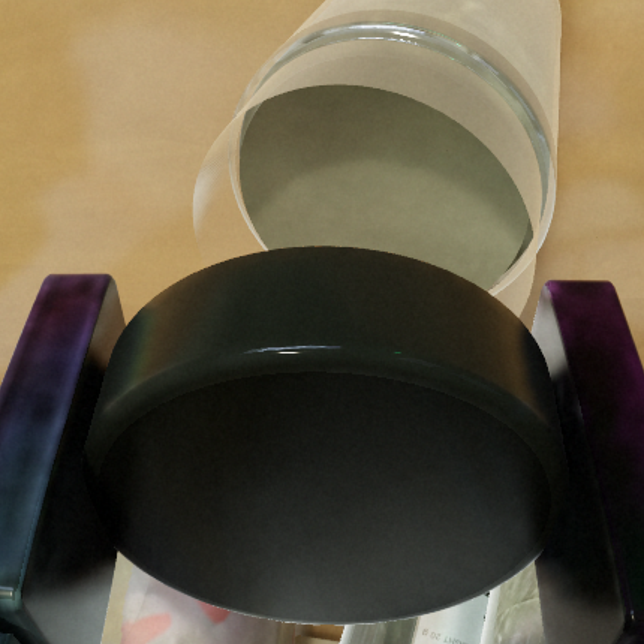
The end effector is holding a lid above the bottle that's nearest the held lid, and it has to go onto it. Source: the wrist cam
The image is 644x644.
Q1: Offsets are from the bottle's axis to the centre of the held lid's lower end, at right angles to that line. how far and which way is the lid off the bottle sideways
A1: 4.0 mm right

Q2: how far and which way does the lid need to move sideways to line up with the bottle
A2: 4.0 mm left

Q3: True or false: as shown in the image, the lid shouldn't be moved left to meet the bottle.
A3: False

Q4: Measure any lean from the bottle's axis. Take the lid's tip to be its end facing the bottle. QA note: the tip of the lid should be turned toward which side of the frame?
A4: Right

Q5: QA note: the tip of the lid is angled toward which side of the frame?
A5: Left

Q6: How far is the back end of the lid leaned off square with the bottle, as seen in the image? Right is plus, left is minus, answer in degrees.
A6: 14°

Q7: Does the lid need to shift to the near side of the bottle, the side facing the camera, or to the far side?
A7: near
